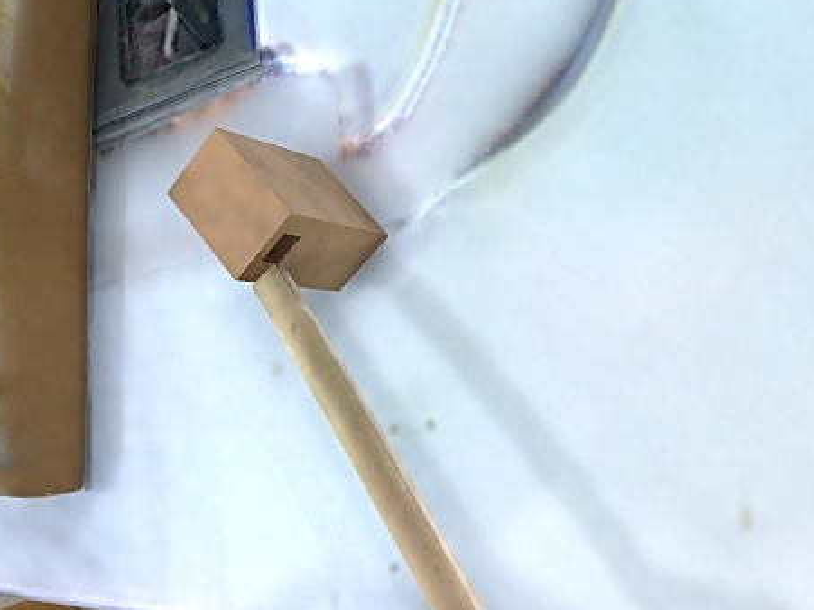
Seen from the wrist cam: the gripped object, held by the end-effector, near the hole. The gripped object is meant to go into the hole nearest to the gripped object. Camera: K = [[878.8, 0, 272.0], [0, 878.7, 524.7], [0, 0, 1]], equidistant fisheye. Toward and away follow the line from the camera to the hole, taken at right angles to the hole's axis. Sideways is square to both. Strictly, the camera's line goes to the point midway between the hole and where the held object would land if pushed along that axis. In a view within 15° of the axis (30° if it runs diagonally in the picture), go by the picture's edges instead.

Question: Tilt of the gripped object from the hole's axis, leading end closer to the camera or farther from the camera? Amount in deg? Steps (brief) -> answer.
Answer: If it were straight, the gripped object would be seen about 62° from end-on
It's seen about 54° from end-on
Its rear end leans 62 - 54 = 8° closer to the camera, so its leading end points farther from the camera
Final answer: Farther, 8 degrees
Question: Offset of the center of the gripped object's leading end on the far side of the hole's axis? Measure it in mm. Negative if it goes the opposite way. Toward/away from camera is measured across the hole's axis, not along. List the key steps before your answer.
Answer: Leading end at x=269, y=277, hole at x=281, y=249
Gap along the axis ≈ 3.7 mm
Pushed straight in, it lands at x=261, y=267
Its miss has a component of 2.6 px farther from the camera
Scale that way ≈ 1.89 px/mm
Offset = 2.6 / 1.89 = 1.4 mm
Final answer: +1.4
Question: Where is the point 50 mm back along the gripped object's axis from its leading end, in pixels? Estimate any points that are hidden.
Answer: x=359, y=431
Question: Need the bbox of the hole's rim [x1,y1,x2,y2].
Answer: [260, 233, 301, 264]
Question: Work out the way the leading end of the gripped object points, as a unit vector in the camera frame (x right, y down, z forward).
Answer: [-0.41, -0.83, 0.37]
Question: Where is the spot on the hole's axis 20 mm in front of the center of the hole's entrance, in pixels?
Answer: x=325, y=304
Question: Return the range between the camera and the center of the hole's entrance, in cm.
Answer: 22.7 cm
